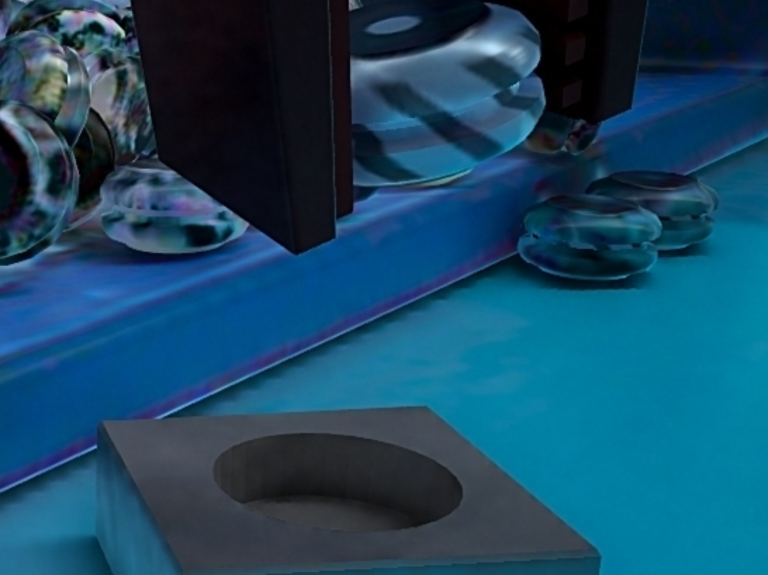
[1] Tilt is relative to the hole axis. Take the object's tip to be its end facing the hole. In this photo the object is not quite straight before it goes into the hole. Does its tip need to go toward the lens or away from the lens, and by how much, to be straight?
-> Toward the lens, 11°
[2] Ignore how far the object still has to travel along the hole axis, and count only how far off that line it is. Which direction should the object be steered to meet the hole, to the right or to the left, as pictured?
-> It should be steered to the left.
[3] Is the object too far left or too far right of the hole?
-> right
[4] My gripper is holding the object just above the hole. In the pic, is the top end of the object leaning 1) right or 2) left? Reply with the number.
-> 2
